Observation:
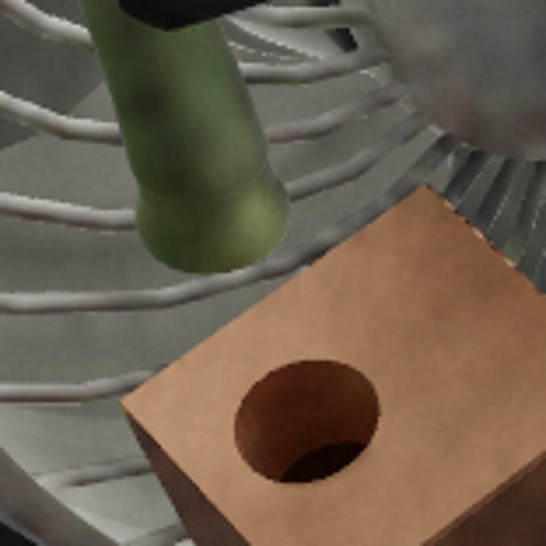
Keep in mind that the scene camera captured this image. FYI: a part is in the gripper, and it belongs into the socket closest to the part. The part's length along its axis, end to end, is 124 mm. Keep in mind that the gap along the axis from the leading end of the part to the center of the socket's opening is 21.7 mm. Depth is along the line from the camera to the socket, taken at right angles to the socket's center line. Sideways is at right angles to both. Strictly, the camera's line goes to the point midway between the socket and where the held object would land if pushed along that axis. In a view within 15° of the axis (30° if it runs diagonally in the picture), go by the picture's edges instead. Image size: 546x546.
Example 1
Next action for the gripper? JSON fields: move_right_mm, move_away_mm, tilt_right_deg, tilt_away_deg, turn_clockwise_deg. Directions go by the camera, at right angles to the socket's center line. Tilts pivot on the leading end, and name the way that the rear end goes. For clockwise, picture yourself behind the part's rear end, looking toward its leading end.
{"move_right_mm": 0.4, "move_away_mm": -3.2, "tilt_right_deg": -5, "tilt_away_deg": -3, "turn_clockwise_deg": 0}
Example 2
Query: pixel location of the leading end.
(221, 232)
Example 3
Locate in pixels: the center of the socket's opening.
(307, 421)
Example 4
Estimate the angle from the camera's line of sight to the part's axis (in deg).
43°
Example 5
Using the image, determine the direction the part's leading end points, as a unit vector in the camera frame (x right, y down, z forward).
[0.00, 0.54, 0.84]
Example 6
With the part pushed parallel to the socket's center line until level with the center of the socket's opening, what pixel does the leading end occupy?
(289, 392)
